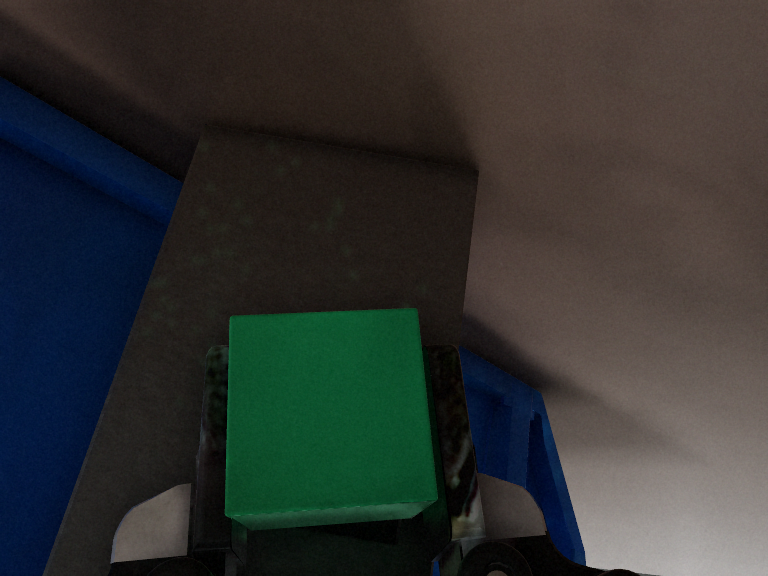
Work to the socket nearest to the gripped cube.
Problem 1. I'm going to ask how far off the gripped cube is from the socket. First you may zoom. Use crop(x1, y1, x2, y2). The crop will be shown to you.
crop(150, 186, 540, 576)
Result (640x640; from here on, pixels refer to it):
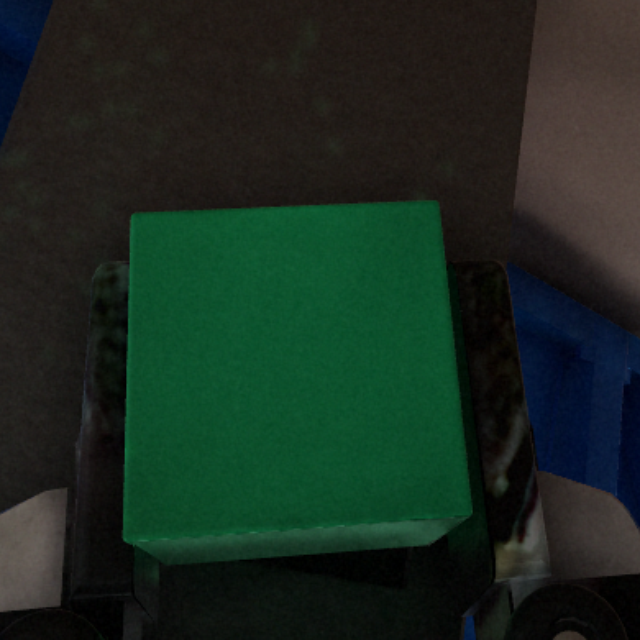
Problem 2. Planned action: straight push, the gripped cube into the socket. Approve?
Not yet. Turn the gripped cube 14 deg clockwise, as seen from its tail end. Then guide it straight in.
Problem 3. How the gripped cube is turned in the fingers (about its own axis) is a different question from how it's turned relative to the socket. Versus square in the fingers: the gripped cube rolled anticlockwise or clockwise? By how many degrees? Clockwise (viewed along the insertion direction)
anticlockwise, 1 deg
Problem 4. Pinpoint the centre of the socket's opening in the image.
x=292, y=420
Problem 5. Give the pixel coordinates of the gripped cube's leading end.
x=294, y=420
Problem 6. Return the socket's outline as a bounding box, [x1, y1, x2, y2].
[121, 269, 445, 590]
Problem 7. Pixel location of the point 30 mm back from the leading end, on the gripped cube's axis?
x=293, y=368
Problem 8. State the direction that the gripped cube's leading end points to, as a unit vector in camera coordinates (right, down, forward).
[-0.08, 0.42, 0.91]
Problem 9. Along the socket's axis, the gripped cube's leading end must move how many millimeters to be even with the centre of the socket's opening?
Unclear from nearly end-on: about 0 to 6 mm. A side view would help.
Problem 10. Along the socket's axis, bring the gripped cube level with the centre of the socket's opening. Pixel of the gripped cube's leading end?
x=294, y=420
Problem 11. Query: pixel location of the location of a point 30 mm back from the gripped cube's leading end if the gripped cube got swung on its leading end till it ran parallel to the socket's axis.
x=289, y=366
